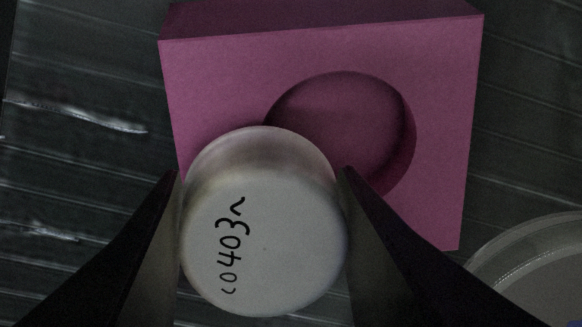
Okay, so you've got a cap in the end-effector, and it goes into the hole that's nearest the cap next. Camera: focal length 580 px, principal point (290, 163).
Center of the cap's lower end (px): (260, 198)
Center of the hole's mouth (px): (337, 146)
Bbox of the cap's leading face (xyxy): [182, 125, 337, 264]
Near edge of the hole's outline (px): (325, 72)
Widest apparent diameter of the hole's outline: 161 px
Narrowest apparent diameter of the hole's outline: 140 px
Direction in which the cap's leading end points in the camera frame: [-0.08, -0.39, 0.92]
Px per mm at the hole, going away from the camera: 3.3
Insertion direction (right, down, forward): [-0.09, -0.49, 0.87]
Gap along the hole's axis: 6.8 mm
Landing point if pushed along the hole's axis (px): (259, 184)
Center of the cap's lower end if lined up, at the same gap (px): (341, 159)
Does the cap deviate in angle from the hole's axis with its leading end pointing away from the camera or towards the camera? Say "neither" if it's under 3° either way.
Away
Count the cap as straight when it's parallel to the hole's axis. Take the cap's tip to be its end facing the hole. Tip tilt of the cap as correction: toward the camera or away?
As correction, the tip should be tilted 6° toward the camera.
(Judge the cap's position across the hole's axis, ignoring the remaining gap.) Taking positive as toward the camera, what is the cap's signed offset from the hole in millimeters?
-6.5 mm
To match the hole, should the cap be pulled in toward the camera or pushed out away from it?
Pulled in
